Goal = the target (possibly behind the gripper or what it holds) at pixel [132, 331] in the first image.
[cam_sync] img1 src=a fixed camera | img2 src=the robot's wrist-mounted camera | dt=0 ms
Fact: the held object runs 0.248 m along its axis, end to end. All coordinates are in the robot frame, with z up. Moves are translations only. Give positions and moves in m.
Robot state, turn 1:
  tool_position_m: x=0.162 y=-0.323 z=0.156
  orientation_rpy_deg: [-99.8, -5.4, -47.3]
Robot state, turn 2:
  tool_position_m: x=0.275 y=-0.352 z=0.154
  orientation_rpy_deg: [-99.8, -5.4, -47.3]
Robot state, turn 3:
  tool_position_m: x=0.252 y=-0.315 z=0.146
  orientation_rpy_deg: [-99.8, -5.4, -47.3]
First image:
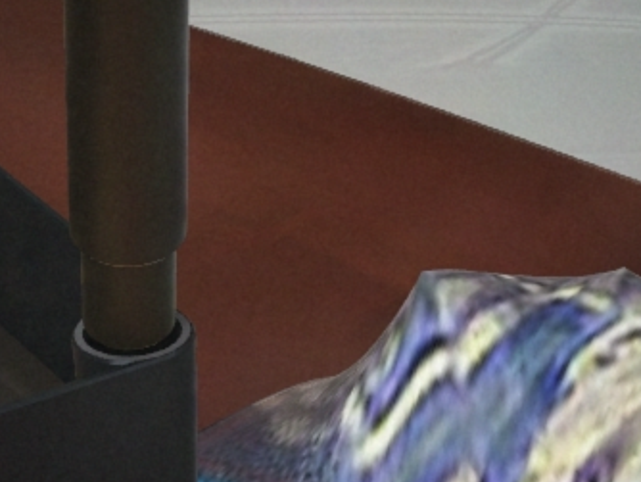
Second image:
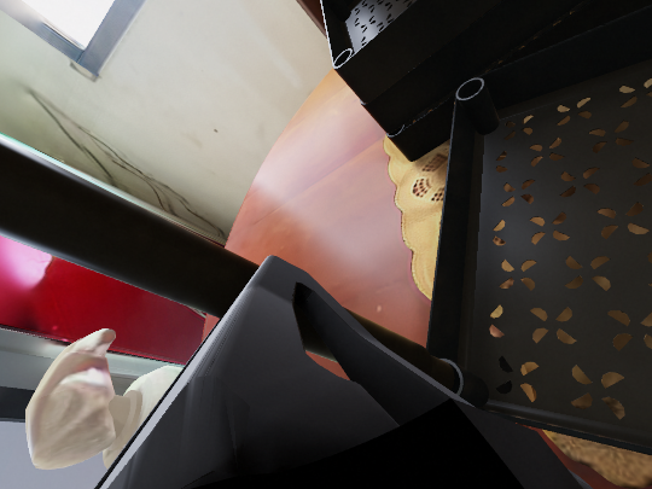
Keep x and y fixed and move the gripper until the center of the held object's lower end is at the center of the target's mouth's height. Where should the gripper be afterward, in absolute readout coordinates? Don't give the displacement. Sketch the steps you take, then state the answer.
Now at x=0.252 y=-0.315 z=0.146
Move by x=0.000 y=0.000 z=-0.002
x: 0.252 + 0.000 = 0.252
y: -0.315 + 0.000 = -0.315
z: 0.146 - 0.002 = 0.144
=> x=0.252 y=-0.315 z=0.144
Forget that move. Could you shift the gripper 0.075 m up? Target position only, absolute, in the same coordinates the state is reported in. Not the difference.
x=0.252 y=-0.315 z=0.221
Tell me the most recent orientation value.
[-99.8, -5.4, -47.3]
